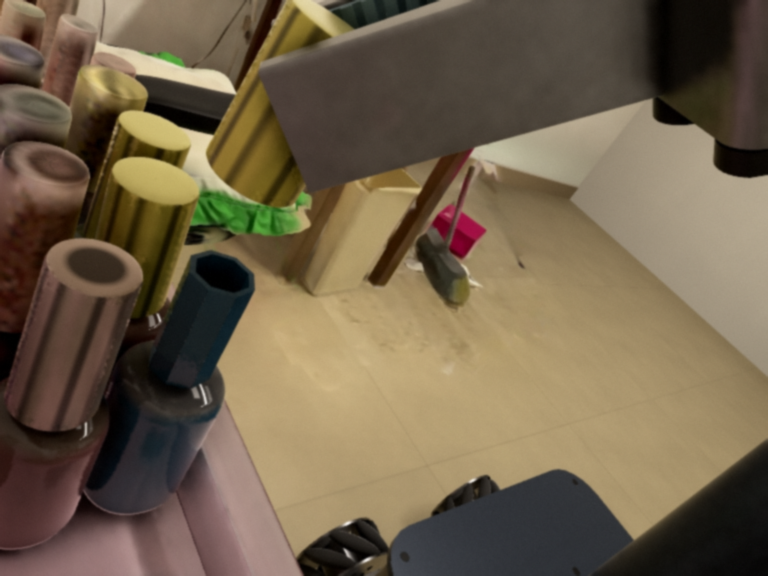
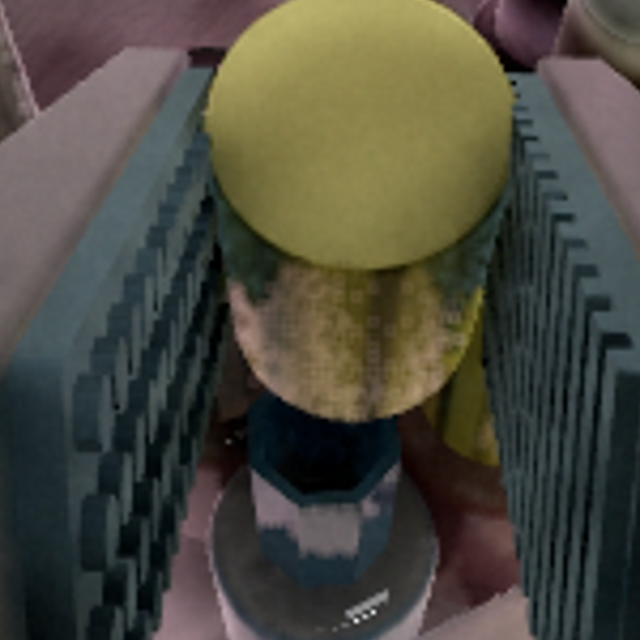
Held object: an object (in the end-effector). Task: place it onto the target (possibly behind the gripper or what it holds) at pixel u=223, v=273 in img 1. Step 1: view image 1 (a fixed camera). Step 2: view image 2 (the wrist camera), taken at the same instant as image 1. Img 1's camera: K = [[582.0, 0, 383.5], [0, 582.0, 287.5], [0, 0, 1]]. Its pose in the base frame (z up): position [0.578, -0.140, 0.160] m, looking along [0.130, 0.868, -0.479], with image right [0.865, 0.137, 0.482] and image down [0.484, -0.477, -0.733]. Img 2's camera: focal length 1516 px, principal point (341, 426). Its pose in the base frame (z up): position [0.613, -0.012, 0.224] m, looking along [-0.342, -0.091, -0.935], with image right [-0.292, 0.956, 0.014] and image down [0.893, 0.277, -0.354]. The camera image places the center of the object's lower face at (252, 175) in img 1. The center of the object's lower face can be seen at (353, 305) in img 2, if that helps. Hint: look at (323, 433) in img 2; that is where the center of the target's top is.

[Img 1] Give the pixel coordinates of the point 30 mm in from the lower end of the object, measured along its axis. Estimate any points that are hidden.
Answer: (325, 51)
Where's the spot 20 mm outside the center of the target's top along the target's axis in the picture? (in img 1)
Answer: (255, 203)
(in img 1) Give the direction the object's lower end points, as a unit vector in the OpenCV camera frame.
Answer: [-0.56, 0.70, 0.45]
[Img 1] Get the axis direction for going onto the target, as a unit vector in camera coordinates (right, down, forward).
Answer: [-0.48, 0.73, 0.48]
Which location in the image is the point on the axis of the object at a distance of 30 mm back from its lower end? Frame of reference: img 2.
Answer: (360, 155)
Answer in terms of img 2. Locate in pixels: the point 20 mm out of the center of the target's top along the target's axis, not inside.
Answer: (323, 355)
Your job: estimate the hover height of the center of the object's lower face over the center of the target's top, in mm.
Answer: 24 mm
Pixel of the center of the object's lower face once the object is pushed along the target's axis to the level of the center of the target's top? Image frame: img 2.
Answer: (348, 408)
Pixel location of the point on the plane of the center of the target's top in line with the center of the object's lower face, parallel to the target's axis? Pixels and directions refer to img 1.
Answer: (212, 262)
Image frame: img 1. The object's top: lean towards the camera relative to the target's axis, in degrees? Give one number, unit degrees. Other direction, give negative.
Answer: 0
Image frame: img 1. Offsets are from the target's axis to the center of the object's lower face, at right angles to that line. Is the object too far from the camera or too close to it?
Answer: Too far from the camera, by 2 mm.
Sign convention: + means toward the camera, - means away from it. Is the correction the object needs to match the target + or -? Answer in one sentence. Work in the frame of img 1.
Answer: The correction is +.
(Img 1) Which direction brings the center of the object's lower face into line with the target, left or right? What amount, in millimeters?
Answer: Right, 3 mm
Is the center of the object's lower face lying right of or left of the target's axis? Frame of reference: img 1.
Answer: Left
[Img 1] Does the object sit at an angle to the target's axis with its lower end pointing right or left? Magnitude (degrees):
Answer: Left, 5°
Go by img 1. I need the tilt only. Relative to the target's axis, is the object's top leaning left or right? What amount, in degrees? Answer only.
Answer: Right, 5°
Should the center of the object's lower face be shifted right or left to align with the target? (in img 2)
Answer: Left
